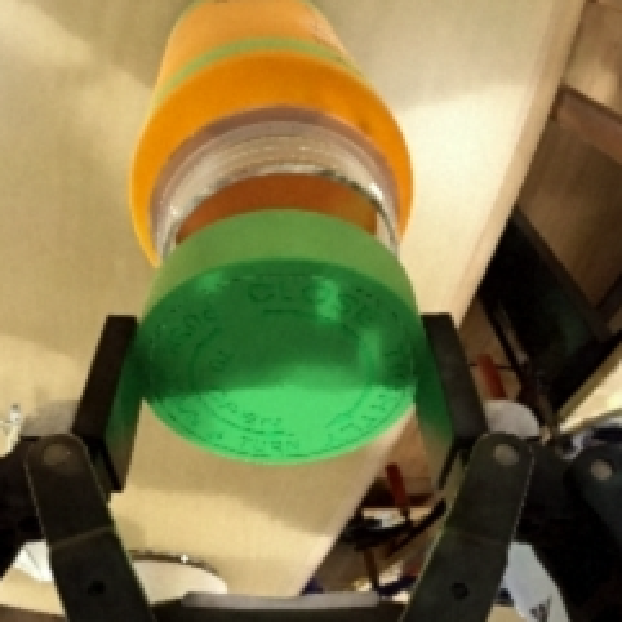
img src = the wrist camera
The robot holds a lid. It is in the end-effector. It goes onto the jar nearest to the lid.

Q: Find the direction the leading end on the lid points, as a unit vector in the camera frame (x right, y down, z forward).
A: [0.06, -0.49, 0.87]
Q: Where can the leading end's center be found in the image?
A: (280, 327)
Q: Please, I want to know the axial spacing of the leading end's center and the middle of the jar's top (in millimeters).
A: 7.2
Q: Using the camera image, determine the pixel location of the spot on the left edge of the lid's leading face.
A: (148, 336)
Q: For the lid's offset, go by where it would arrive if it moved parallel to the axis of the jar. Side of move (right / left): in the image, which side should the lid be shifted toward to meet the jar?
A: Right
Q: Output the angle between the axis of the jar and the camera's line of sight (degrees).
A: 37
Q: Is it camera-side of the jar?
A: No.
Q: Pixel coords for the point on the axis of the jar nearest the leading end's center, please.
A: (284, 291)
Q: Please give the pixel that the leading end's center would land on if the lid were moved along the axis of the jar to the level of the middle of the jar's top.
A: (278, 309)
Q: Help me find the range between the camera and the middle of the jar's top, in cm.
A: 14.7 cm
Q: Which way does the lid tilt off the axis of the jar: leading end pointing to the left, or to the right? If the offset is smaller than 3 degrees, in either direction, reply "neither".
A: Right
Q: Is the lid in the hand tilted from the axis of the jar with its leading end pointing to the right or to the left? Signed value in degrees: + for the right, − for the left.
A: 4
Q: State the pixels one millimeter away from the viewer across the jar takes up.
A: 3.1
